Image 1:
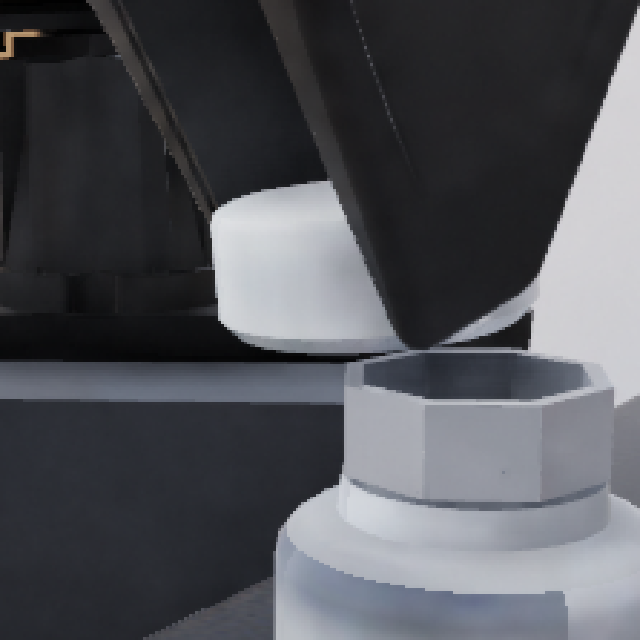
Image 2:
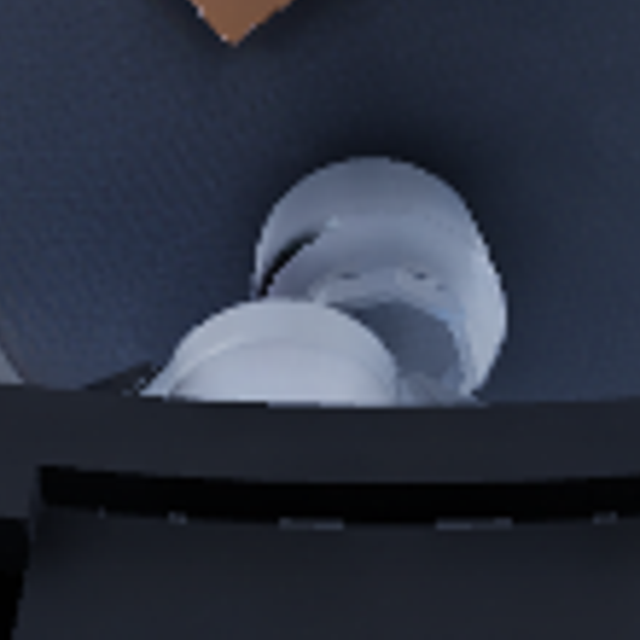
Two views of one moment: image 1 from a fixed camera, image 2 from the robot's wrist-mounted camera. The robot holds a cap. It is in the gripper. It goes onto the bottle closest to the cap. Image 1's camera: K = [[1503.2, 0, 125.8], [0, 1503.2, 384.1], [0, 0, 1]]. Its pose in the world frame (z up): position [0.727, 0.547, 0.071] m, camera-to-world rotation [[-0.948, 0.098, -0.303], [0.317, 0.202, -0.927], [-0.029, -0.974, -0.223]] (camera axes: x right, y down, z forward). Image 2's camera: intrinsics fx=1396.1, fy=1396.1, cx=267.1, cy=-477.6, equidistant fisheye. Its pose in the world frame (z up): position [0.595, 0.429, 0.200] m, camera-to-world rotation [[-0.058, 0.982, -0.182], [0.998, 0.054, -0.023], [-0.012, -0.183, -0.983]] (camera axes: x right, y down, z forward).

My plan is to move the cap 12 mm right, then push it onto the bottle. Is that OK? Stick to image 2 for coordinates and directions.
Not yet. Tilt the cap's rear end 4° closer to the camera, pivoting on its leading end. Then make that move, and guide it straight on.

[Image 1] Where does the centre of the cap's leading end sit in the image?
x=377, y=321

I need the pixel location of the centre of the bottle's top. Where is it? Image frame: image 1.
x=474, y=374

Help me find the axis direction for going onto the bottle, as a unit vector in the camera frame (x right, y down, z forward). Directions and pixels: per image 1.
[0.03, 0.97, 0.22]

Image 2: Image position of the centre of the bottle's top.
x=385, y=371

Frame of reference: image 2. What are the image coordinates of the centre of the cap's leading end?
x=282, y=395

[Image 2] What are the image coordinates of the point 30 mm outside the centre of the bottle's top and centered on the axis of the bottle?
x=406, y=490

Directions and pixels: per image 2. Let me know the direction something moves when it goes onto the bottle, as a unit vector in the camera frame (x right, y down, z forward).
[0.01, 0.18, 0.98]

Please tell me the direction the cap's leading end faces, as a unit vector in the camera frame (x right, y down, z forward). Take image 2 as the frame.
[0.03, 0.11, 0.99]

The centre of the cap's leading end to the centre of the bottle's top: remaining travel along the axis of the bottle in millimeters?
3 mm

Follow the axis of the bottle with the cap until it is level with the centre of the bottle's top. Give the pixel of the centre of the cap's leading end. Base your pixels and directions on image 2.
x=282, y=386

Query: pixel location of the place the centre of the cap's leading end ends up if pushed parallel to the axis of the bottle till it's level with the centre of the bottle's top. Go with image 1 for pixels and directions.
x=377, y=351
